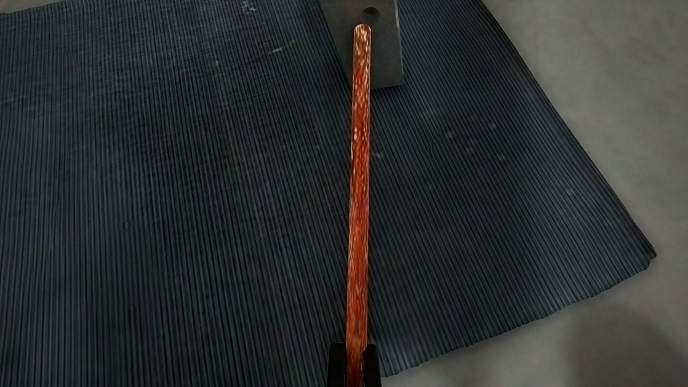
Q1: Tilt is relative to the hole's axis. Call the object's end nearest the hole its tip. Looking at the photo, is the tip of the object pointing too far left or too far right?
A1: It's pointing too far right.

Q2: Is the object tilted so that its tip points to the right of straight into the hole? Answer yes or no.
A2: yes

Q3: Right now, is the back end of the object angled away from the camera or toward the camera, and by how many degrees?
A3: Away from the camera, 8 degrees

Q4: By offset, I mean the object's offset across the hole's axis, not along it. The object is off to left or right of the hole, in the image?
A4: Left

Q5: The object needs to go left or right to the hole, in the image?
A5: Right

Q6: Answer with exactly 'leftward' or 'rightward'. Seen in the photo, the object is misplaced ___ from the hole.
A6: leftward

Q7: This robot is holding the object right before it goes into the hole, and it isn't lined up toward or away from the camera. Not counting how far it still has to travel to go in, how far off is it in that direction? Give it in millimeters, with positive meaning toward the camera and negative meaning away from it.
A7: -2 mm

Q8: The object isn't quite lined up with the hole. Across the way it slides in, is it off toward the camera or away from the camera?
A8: away
